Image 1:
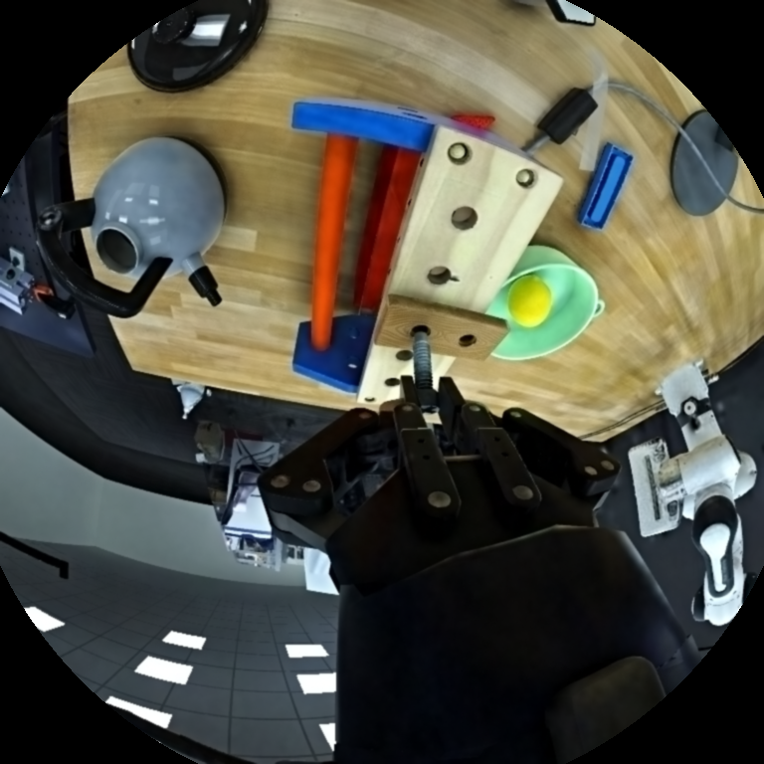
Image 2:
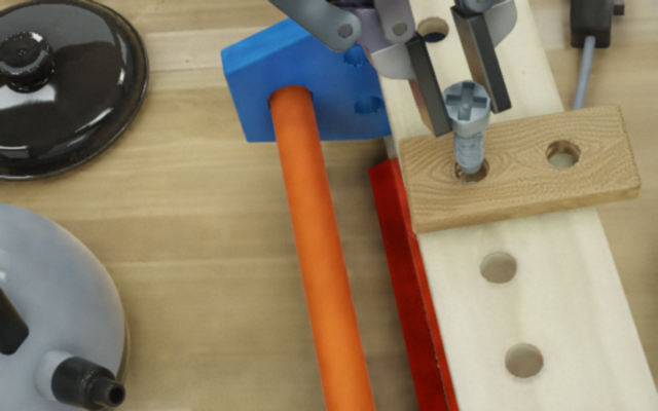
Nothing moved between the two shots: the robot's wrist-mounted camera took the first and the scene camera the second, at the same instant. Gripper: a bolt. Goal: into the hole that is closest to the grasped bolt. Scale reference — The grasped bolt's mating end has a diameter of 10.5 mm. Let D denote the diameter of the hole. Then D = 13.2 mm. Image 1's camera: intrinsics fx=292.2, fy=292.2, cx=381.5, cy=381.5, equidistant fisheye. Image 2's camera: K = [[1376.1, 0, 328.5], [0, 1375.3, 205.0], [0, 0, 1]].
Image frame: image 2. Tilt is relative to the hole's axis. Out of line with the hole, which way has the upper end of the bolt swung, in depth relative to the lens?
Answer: Toward the lens
